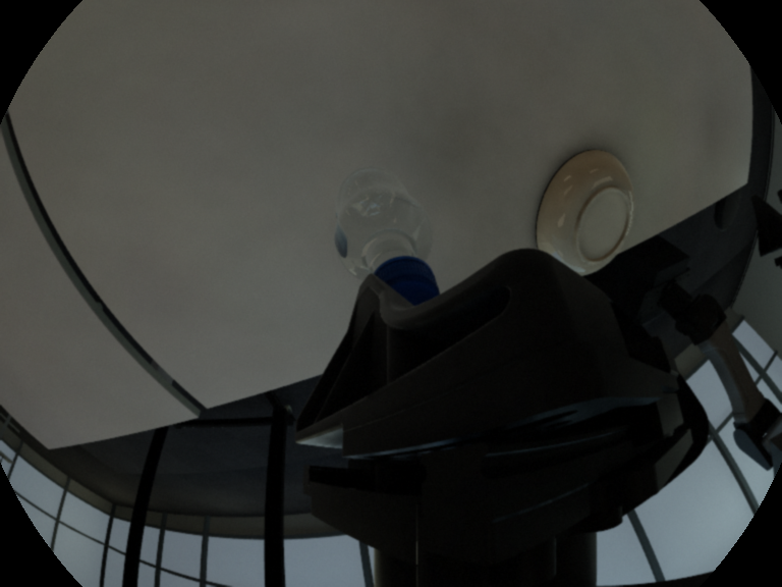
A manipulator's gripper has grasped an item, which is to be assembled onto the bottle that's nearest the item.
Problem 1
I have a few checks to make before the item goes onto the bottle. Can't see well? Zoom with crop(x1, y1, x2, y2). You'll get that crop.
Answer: crop(350, 210, 460, 320)
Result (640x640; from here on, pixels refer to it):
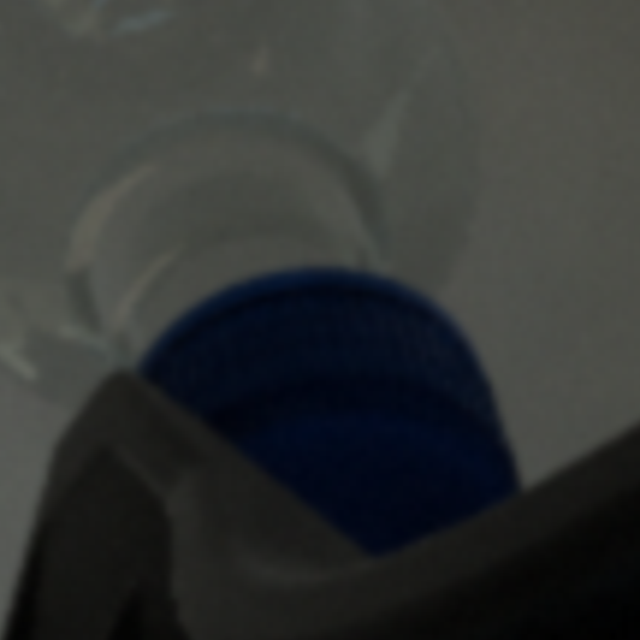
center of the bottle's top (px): (257, 348)
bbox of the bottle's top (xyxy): [111, 214, 400, 473]
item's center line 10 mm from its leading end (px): (321, 498)
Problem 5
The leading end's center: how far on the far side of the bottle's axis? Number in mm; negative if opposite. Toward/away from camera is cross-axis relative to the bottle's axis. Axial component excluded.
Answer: 3.1
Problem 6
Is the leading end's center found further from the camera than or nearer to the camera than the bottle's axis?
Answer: further
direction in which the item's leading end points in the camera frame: [-0.11, -0.64, 0.76]
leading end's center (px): (304, 423)
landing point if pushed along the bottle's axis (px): (285, 369)
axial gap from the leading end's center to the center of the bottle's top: 9.2 mm
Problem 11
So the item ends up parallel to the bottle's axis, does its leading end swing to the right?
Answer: no
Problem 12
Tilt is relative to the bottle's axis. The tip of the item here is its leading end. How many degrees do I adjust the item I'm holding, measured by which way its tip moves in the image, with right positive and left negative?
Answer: -4°
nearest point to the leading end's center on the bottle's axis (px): (275, 402)
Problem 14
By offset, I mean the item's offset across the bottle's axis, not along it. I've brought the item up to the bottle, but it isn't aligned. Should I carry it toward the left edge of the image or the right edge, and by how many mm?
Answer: The left edge, 1.7 mm
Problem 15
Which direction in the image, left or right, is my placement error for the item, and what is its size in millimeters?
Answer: Right, 1.7 mm
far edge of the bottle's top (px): (298, 464)
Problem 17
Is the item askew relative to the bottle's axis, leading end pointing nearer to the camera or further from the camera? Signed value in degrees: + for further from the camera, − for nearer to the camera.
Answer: -4
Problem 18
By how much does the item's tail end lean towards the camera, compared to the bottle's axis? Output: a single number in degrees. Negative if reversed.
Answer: -4
